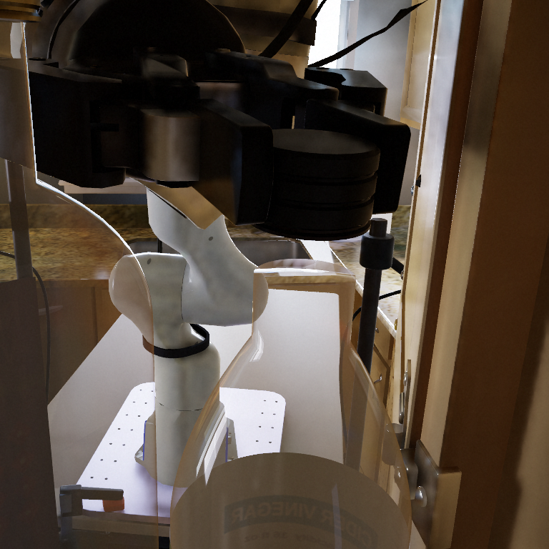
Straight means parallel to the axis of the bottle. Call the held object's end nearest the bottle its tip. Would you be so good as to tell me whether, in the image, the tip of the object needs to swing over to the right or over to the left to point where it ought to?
It needs to swing 2° over to the right.

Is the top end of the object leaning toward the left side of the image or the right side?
Right side

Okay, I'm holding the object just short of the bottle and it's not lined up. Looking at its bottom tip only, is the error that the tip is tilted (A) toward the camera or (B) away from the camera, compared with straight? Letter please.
B
